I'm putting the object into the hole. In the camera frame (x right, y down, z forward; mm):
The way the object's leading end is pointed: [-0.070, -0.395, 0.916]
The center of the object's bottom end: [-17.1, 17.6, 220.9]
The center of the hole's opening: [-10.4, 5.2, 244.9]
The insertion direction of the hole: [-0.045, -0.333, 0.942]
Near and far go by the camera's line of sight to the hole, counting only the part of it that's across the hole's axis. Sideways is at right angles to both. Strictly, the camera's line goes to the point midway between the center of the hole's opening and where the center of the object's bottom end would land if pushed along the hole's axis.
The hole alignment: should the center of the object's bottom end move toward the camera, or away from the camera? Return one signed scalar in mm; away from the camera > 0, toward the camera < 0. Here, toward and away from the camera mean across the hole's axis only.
-4.1
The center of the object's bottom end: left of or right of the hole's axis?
Left
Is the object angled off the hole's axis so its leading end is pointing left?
Yes
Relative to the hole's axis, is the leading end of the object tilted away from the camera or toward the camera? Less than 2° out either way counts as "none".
Toward
